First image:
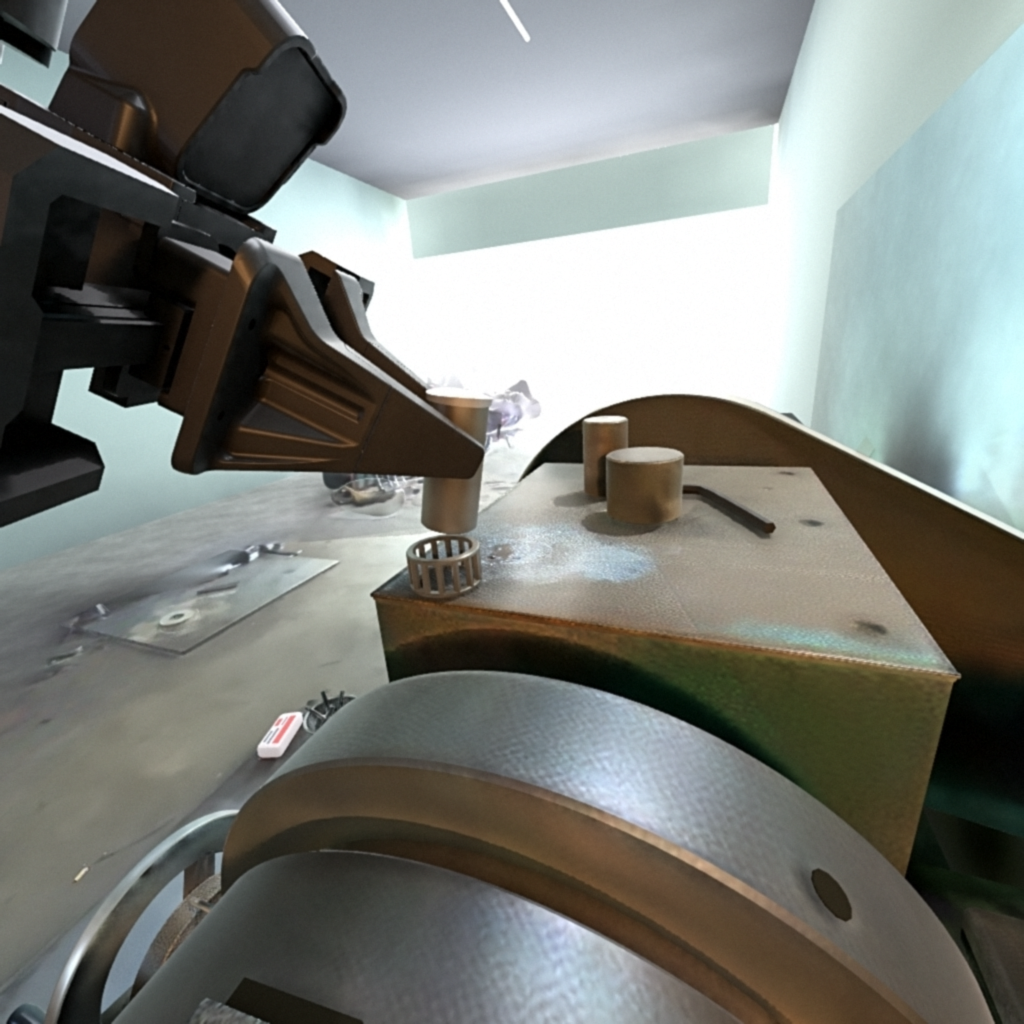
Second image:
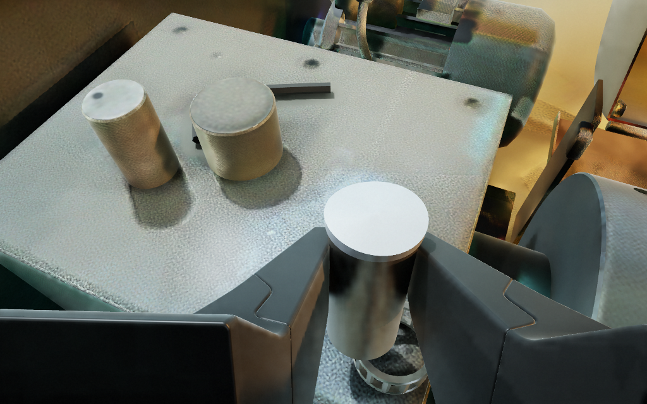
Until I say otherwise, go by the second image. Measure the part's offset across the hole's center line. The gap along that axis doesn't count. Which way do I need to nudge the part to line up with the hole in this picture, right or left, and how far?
Right, 10.1 mm
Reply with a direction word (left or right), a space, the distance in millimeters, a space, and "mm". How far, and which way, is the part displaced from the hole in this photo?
left 10.1 mm
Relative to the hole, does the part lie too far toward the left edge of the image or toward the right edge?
It lies too far toward the left edge.
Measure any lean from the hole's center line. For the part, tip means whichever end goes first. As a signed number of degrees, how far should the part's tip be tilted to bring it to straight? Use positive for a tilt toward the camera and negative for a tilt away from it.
-10.8°
